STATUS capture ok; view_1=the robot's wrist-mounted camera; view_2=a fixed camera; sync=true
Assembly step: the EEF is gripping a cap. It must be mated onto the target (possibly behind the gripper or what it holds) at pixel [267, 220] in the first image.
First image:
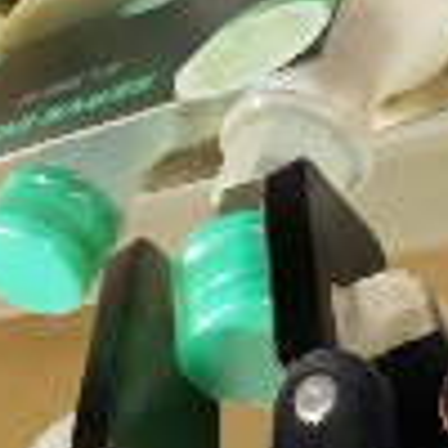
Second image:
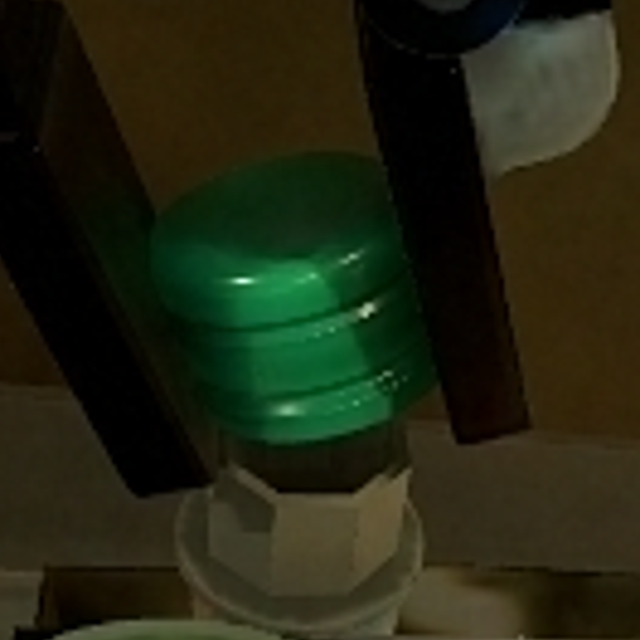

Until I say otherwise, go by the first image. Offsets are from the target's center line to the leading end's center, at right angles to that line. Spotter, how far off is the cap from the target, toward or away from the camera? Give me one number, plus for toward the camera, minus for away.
-3 mm
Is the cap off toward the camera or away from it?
away
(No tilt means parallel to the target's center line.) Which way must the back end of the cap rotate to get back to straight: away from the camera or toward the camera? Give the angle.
Away from the camera, 6.2°
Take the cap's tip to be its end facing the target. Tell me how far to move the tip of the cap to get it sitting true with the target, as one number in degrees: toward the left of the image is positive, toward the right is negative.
-22.0°
